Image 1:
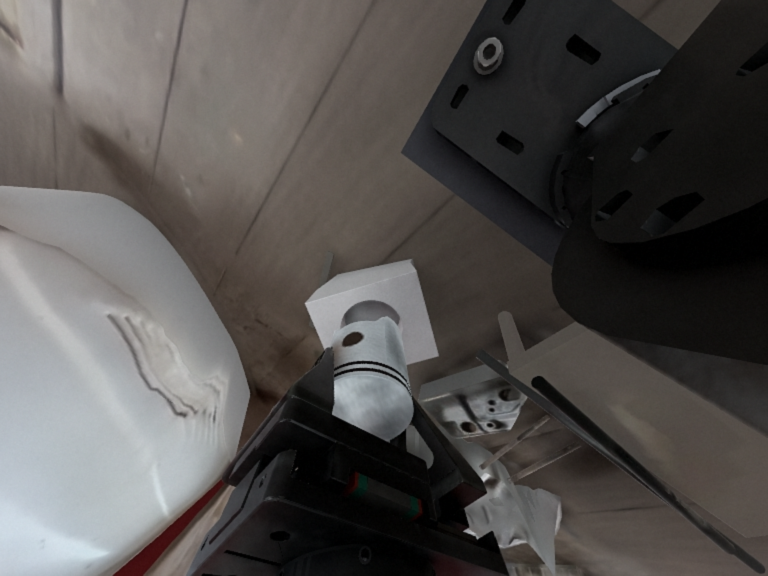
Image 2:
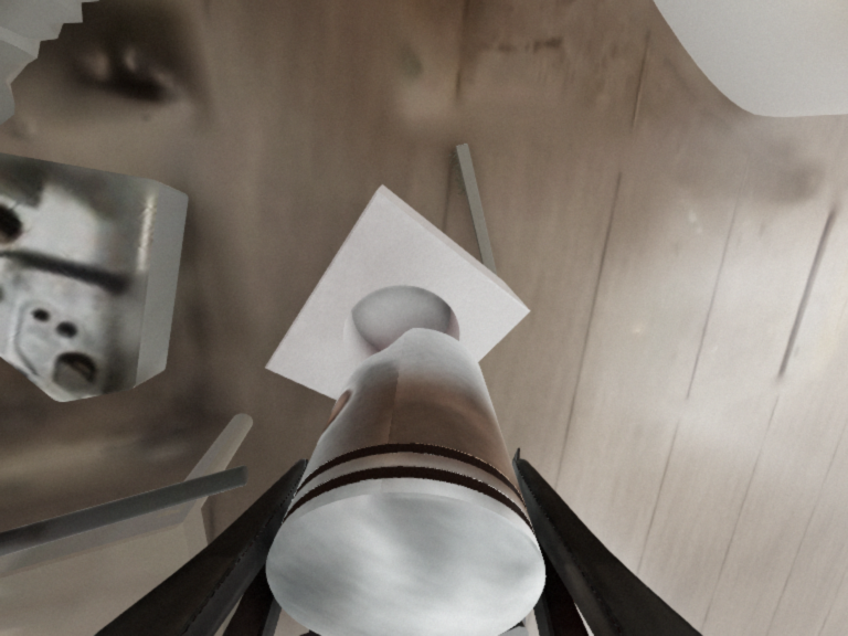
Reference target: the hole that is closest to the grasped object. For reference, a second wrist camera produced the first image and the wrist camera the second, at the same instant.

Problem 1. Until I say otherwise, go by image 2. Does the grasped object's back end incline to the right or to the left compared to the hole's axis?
Left

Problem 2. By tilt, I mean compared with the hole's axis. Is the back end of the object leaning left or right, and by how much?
Left, 4.6°

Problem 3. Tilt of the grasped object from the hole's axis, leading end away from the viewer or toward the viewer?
Away

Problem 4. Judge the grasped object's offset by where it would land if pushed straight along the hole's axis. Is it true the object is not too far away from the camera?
No

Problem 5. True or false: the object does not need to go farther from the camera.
True
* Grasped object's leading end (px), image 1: (367, 341)
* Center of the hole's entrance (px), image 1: (371, 329)
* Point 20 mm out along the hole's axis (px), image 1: (370, 338)
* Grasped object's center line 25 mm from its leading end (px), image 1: (366, 359)
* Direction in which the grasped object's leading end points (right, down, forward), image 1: [-0.03, -0.41, 0.91]
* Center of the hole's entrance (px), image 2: (402, 339)
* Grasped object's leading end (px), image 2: (416, 388)
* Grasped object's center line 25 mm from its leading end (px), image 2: (414, 427)
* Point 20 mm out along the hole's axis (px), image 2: (402, 360)
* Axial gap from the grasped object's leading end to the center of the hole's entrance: 37.3 mm
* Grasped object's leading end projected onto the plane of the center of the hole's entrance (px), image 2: (412, 344)
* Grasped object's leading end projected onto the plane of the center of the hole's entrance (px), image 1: (369, 323)

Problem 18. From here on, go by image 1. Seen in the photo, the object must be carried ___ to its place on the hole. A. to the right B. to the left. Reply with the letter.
A

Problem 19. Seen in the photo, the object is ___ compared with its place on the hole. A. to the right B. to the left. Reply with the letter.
B

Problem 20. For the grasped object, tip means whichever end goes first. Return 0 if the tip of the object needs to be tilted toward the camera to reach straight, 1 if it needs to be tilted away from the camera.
1
